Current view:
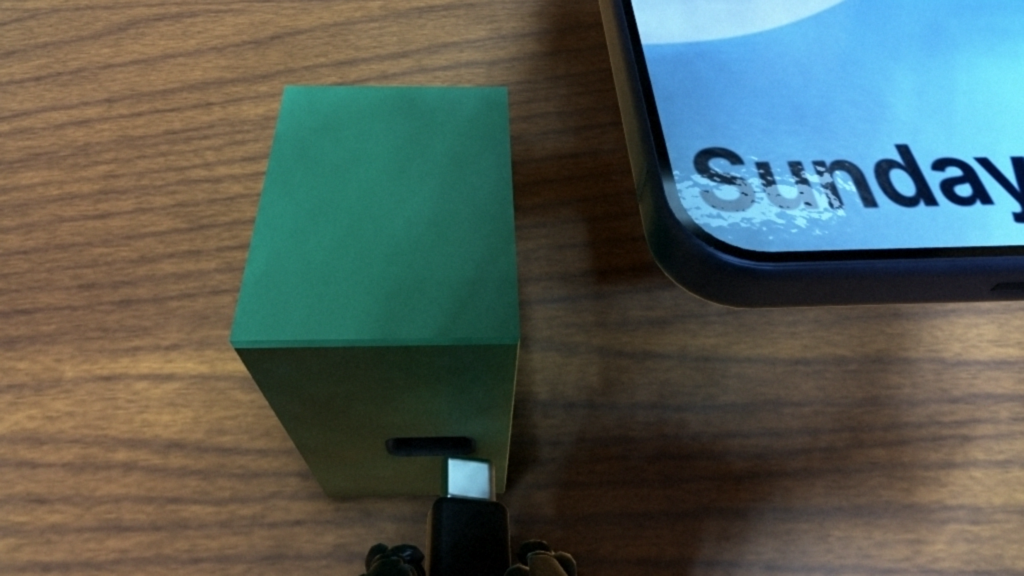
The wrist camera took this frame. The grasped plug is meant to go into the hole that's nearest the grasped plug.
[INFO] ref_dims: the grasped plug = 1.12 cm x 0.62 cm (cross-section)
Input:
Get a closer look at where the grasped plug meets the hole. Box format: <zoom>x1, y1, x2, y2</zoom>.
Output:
<zoom>330, 296, 610, 576</zoom>
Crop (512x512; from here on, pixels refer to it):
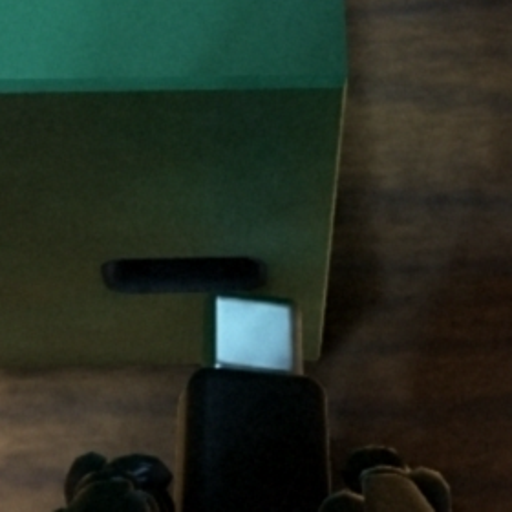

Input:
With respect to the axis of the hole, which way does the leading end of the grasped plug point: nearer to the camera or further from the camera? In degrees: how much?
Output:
10° further

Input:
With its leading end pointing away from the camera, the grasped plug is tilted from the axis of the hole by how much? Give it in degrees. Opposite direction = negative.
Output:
10

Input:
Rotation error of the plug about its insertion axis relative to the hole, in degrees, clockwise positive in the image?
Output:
+15

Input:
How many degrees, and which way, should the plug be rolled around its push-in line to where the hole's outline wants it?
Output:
15° counterclockwise.

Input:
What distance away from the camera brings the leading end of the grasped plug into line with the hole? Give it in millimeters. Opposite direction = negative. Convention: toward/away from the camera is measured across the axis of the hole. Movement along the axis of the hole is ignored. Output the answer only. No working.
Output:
2

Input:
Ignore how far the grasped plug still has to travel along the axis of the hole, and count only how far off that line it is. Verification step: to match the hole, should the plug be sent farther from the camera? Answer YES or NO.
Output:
YES

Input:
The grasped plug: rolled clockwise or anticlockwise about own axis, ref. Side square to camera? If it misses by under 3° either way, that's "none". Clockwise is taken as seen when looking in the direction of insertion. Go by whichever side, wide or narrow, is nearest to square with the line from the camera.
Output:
clockwise
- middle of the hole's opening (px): (185, 275)
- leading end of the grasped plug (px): (252, 296)
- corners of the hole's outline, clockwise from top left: (104, 260), (259, 256), (260, 289), (114, 293)
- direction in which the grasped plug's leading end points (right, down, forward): [-0.05, -0.72, 0.69]
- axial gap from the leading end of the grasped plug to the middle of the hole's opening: 3 mm
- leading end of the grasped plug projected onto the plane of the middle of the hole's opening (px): (252, 267)
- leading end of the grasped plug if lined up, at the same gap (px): (184, 304)
